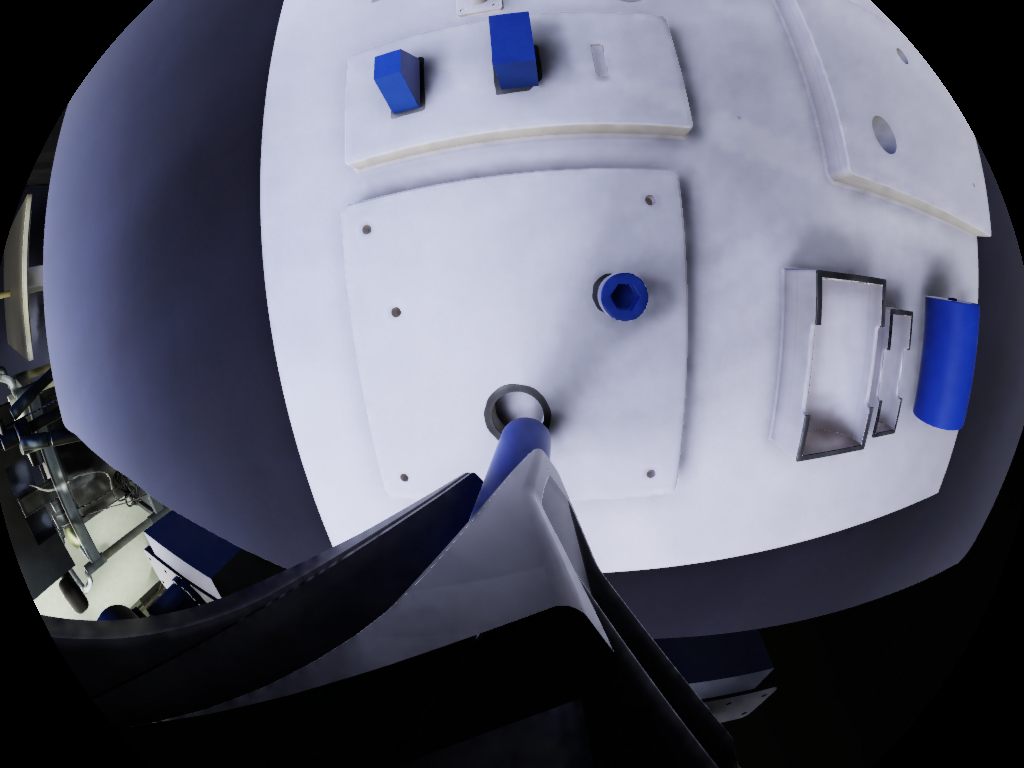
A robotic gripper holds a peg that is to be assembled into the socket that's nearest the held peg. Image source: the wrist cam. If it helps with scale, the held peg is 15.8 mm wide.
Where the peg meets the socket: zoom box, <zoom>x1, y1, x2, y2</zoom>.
<zoom>440, 330, 590, 480</zoom>
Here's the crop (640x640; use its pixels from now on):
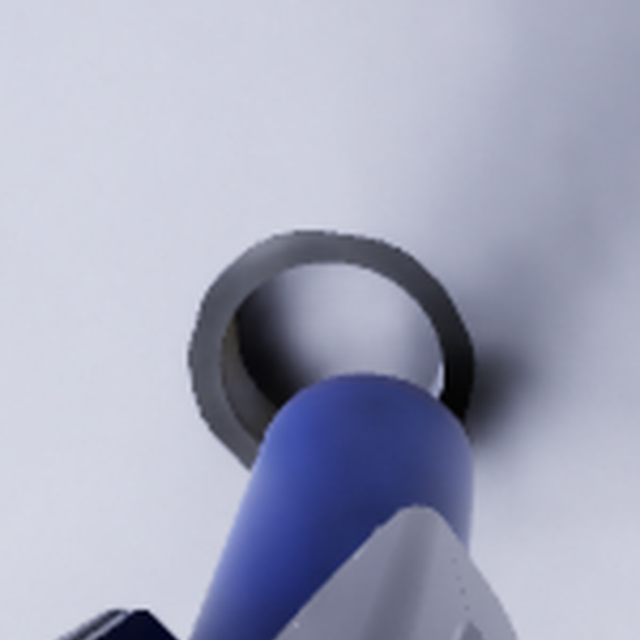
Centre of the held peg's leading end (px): x=367, y=470
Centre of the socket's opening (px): x=330, y=370
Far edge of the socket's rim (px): x=308, y=469
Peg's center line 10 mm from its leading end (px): x=353, y=533
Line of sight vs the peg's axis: 26°
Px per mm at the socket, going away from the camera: 12.2
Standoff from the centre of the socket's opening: 6.5 mm
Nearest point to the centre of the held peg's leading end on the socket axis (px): x=321, y=402
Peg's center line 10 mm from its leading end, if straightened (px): x=355, y=532
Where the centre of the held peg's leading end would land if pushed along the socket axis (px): x=374, y=434
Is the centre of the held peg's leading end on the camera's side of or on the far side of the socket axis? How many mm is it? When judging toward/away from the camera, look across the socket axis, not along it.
Far side, 4.4 mm
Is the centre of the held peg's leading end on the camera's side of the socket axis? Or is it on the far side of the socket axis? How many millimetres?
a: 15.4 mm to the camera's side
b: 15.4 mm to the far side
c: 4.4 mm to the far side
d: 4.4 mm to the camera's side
c
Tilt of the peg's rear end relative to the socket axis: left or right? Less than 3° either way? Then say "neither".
neither
